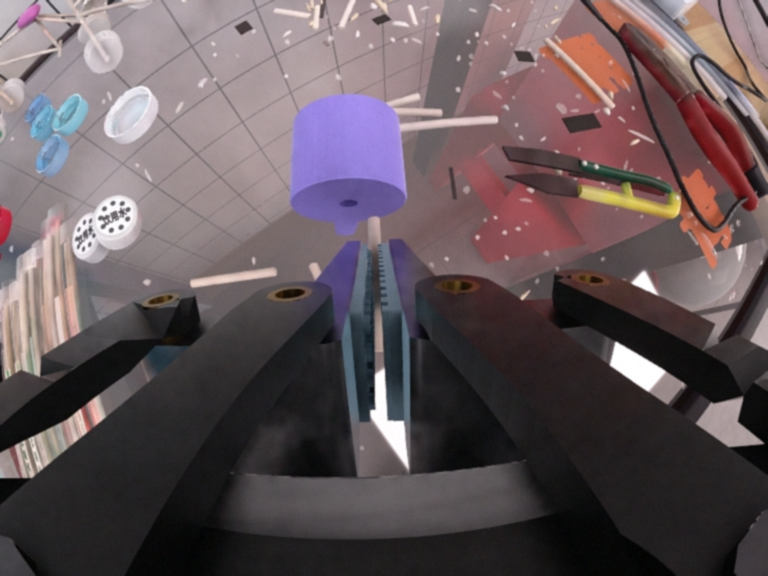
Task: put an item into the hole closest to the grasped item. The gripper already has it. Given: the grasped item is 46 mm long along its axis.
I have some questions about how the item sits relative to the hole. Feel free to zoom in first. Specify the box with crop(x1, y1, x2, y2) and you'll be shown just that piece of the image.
crop(290, 150, 440, 300)
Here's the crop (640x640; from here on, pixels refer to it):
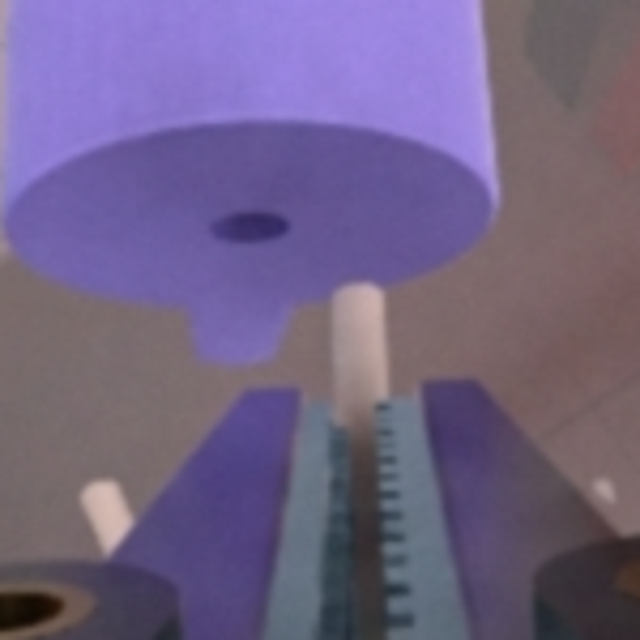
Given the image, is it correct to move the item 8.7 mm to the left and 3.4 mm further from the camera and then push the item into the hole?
Yes. It's already straight, so go ahead.
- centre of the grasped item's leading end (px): [357, 288]
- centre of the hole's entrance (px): [249, 228]
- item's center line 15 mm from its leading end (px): [365, 465]
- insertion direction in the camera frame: [-0.06, -0.99, 0.14]
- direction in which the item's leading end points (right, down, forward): [-0.05, -0.99, 0.16]
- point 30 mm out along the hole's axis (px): [265, 574]
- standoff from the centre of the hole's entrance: 7.3 mm
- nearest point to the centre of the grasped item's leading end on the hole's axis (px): [252, 308]
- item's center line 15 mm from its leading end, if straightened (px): [368, 466]
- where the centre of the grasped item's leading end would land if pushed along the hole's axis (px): [352, 207]
